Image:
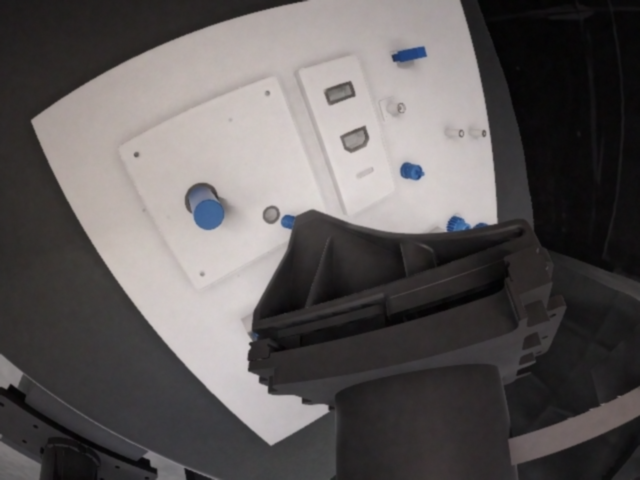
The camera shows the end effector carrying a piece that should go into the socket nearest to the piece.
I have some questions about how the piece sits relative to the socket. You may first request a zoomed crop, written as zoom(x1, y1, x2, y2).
zoom(230, 170, 330, 270)
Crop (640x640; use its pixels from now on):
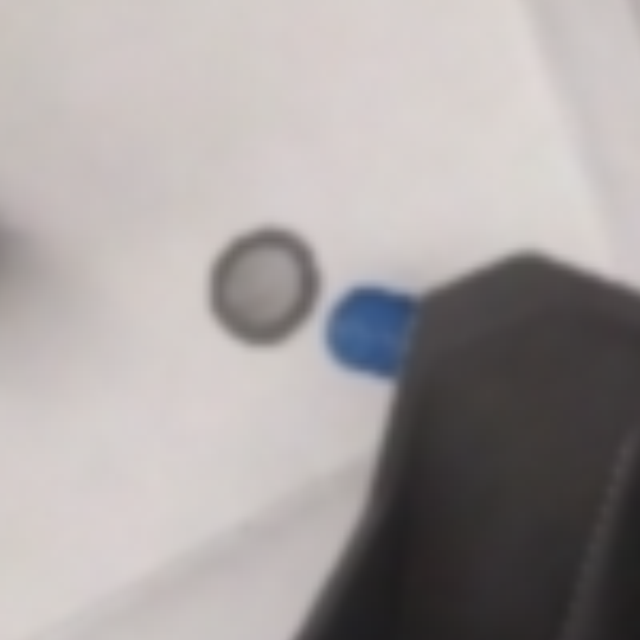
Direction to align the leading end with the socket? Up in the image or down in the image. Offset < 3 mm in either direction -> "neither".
neither
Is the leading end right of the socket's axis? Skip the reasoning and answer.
Yes
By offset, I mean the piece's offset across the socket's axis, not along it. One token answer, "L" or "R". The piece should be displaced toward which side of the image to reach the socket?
L
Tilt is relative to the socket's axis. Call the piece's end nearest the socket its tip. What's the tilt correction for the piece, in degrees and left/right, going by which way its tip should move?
17.0° right
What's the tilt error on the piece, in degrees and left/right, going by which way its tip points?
17.0° left
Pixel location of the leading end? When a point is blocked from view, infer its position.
(358, 327)
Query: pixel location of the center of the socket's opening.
(265, 287)
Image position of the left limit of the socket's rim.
(225, 292)
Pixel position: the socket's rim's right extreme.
(304, 281)
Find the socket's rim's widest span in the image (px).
83 px
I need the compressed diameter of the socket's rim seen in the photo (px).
75 px
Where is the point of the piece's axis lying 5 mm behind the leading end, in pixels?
(390, 335)
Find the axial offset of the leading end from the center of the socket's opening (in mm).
23.7 mm
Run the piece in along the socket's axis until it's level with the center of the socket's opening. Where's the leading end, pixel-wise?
(281, 270)
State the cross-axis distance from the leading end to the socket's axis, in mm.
2.5 mm
